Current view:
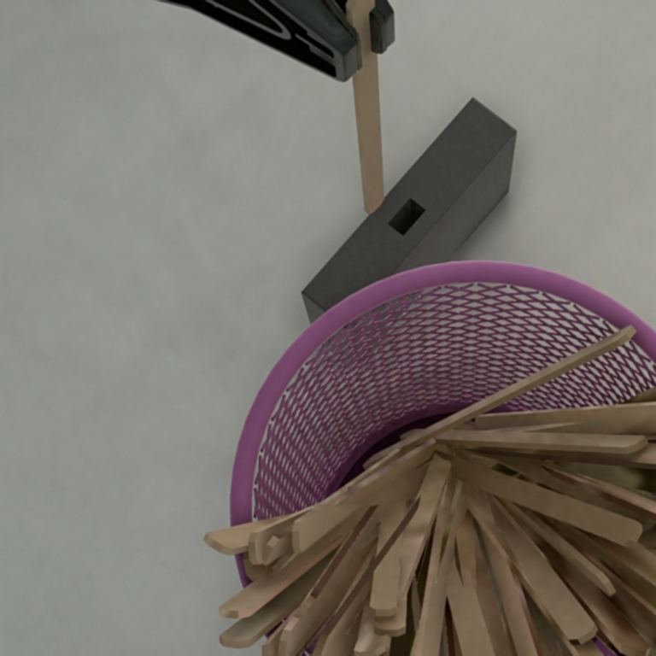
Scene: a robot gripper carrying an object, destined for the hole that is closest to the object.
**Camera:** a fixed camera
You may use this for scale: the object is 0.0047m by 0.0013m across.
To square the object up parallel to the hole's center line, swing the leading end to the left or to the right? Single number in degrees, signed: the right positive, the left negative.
1
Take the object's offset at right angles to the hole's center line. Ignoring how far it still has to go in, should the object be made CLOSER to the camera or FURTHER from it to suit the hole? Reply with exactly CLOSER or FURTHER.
FURTHER
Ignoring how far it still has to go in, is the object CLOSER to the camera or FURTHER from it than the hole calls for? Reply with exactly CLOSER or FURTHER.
CLOSER
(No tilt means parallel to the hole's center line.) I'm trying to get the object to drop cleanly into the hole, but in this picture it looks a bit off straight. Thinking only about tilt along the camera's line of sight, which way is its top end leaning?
Toward the camera
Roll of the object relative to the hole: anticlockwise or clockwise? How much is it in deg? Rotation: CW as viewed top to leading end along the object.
4° clockwise
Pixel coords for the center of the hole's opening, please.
(406, 216)
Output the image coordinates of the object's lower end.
(374, 206)
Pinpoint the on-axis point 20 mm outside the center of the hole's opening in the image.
(405, 188)
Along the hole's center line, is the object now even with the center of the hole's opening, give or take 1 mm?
No
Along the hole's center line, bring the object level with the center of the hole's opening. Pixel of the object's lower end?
(378, 240)
